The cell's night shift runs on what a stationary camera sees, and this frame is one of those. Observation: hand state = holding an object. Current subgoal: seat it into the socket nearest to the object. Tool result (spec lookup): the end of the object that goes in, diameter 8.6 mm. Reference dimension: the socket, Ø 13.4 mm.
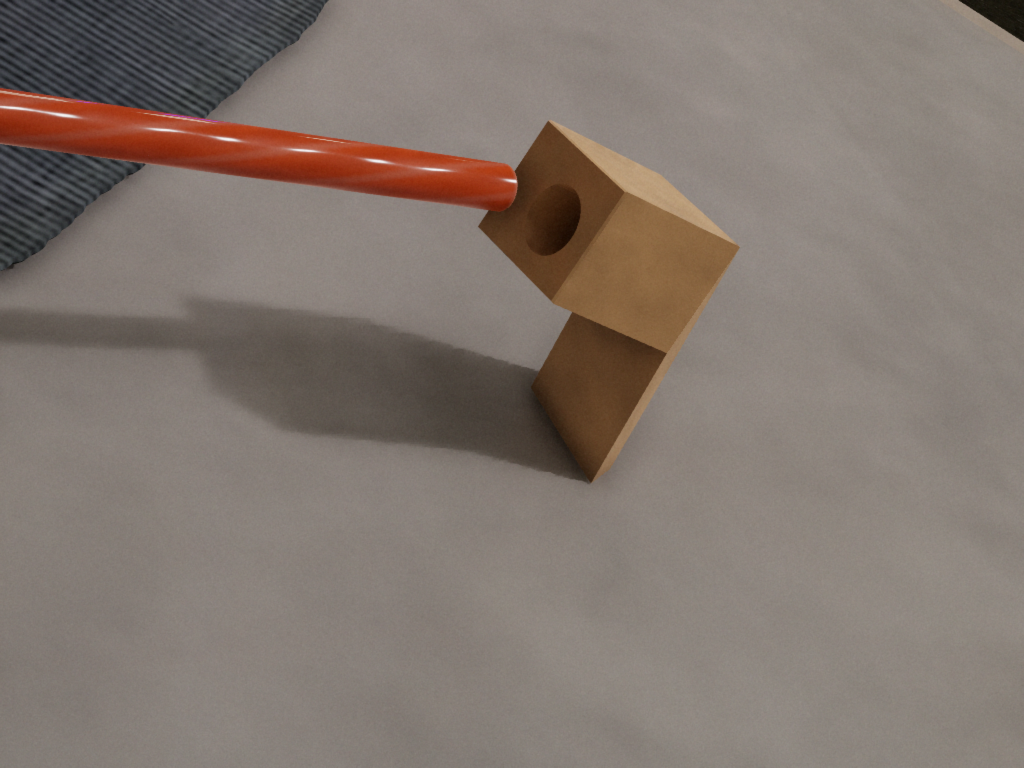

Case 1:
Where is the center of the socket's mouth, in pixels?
[552, 219]

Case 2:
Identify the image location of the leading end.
[503, 187]

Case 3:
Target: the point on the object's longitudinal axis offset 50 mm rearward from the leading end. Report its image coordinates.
[270, 154]

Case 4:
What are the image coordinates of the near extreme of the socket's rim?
[575, 230]

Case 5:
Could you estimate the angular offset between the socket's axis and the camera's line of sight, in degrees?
48 degrees

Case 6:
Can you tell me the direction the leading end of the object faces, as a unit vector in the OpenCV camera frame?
[0.78, 0.07, 0.63]

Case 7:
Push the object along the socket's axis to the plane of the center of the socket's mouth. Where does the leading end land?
[523, 197]

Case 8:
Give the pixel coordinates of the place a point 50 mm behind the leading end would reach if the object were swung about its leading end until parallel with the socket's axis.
[296, 91]

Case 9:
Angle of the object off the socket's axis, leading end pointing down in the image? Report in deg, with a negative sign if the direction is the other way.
-13

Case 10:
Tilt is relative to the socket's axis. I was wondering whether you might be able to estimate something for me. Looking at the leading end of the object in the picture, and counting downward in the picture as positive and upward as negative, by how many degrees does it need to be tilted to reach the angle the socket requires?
+13°

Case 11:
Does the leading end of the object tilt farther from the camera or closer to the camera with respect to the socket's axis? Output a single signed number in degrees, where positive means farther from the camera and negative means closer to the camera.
-1

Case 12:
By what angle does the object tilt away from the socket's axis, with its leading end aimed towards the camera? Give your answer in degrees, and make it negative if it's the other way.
1

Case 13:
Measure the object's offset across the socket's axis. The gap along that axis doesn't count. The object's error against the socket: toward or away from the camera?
Away

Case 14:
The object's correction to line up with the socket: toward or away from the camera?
Toward

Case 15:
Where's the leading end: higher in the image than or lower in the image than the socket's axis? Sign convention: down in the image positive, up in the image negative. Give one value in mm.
-1

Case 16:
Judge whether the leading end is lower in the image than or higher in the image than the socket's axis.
higher
